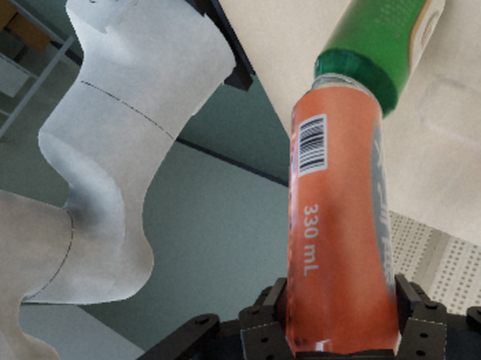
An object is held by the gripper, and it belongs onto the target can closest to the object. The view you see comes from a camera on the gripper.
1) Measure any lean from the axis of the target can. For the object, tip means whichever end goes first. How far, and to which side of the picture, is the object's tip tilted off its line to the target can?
24° to the left
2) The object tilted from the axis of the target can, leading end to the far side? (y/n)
yes
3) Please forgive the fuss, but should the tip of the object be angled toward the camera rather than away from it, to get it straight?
Yes
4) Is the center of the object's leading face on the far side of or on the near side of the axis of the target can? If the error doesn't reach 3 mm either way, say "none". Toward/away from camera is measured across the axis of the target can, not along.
near side
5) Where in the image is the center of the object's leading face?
[335, 110]
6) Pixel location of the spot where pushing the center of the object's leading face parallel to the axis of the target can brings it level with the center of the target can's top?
[345, 92]
